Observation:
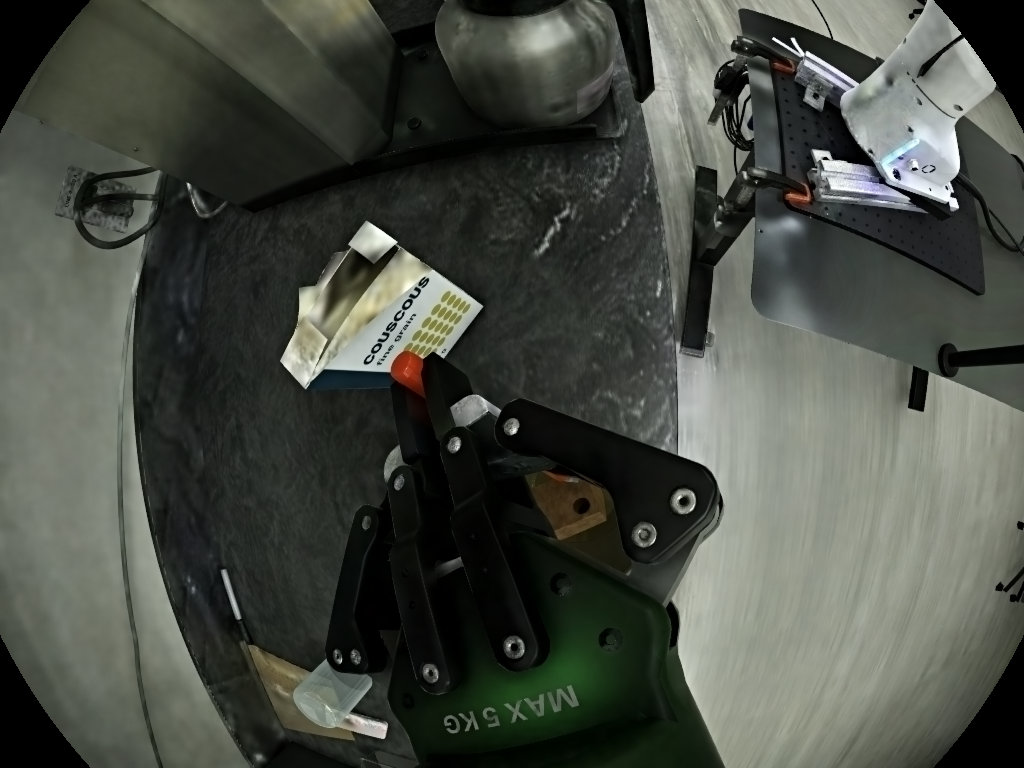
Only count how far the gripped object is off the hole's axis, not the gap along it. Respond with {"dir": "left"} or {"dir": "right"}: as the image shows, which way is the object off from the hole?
{"dir": "right"}
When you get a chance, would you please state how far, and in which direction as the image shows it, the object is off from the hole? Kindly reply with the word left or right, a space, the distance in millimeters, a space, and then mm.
right 7 mm
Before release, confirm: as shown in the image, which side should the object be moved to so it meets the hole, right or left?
Left
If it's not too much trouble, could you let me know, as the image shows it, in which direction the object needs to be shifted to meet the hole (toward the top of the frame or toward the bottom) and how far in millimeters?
Toward the bottom of the frame, 4 mm
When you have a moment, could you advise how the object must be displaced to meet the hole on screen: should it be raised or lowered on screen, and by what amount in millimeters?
Lowered, 4 mm
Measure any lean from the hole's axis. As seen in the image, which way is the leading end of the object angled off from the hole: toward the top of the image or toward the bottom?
top
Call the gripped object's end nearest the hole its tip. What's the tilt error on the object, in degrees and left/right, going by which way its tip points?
8.9° right
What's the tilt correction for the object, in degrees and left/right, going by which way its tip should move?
8.9° left
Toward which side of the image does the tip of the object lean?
Right
